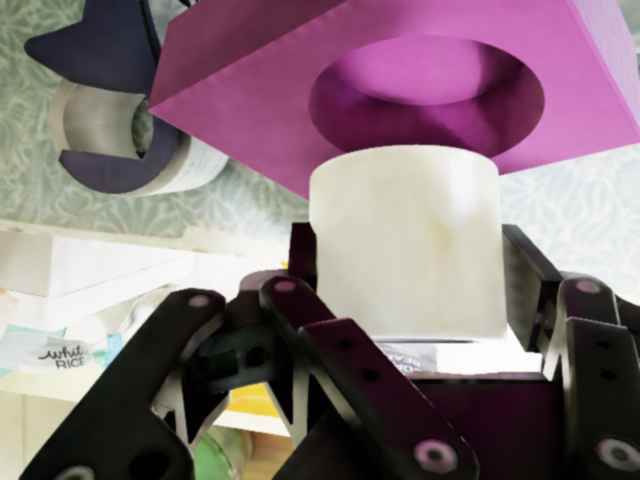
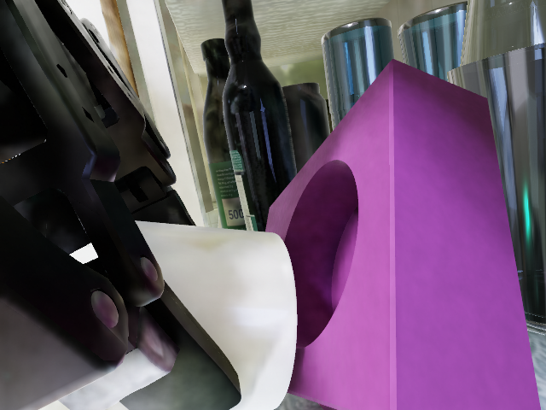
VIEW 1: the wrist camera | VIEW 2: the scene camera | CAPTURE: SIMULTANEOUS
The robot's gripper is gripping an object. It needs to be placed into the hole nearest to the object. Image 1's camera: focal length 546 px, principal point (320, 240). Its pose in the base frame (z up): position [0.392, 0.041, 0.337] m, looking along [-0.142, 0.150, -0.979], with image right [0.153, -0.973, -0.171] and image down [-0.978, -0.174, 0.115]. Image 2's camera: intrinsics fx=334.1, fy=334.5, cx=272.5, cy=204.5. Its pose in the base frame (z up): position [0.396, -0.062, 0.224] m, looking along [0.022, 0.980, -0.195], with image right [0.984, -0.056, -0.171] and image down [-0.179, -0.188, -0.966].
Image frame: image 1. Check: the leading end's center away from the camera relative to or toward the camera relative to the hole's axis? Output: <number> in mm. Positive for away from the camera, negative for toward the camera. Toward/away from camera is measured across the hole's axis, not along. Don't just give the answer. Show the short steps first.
Image 1: leading end at (401, 177), hole at (421, 115)
Image 2: leading end at (269, 314), hole at (309, 249)
Let g be the gap along the axis, d the offset away from image 1's camera, and s the offset to the right in image 1
s ≈ -4.7 mm
In image 1 it looks 18.7 mm out along the axis: 0.83 g + 0.55 d + 0.01 s = 18.7
In image 2 it looks 25.5 mm across the axis (down is positive): 0.98 d + 0.22 s = 25.5
Solving: g = 4.6 mm, d = 27.1 mm
Answer: 27.1
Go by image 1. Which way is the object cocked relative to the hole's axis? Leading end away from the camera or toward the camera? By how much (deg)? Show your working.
If it were straight, the object would be seen about 63° from end-on
It's seen about 72° from end-on
Its back end leans 72 - 63 = 9° away from the camera, so its leading end points toward the camera
Answer: Toward, 9°
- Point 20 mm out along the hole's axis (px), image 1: (418, 183)
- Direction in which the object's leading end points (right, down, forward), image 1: [0.01, -0.98, 0.21]
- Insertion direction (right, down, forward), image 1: [0.10, -0.93, 0.34]
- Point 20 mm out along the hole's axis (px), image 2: (251, 234)
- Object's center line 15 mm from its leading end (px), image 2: (227, 313)
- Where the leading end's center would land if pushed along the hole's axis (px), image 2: (281, 317)
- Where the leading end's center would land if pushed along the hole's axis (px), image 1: (402, 164)
